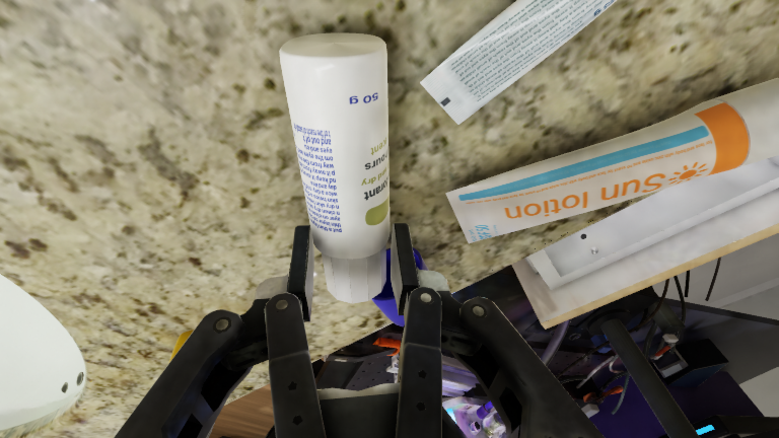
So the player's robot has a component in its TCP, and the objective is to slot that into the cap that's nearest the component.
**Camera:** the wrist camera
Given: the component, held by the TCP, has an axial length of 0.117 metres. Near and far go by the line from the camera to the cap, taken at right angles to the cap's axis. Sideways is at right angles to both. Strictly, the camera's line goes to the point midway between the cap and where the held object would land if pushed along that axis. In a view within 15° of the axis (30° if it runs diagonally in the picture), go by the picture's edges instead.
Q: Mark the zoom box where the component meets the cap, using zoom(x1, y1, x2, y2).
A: zoom(130, 0, 540, 410)
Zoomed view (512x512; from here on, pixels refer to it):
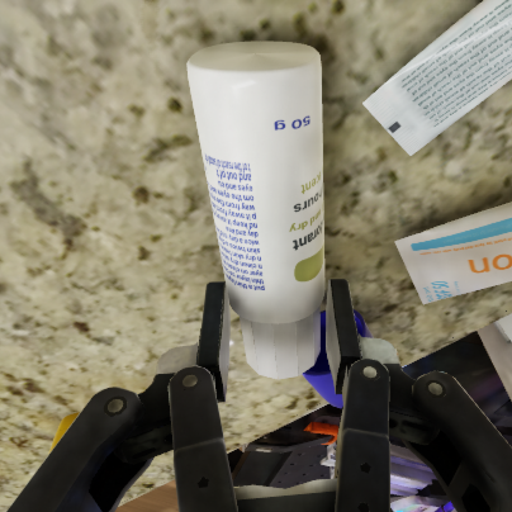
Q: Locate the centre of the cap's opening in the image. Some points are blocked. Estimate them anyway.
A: (327, 339)
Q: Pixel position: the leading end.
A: (282, 349)
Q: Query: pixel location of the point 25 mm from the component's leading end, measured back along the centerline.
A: (278, 306)
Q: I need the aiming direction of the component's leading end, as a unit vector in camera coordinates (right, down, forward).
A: [0.00, 0.78, 0.62]
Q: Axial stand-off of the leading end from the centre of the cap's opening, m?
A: 0.012 m
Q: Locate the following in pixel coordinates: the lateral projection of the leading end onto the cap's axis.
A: (317, 324)
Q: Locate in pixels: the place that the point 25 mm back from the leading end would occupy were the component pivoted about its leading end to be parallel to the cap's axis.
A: (254, 314)
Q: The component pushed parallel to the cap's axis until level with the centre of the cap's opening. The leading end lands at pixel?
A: (294, 363)
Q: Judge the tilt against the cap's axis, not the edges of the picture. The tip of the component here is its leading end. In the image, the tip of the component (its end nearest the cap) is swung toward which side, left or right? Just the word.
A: left
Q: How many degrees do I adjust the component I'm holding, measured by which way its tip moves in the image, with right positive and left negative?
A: 23°
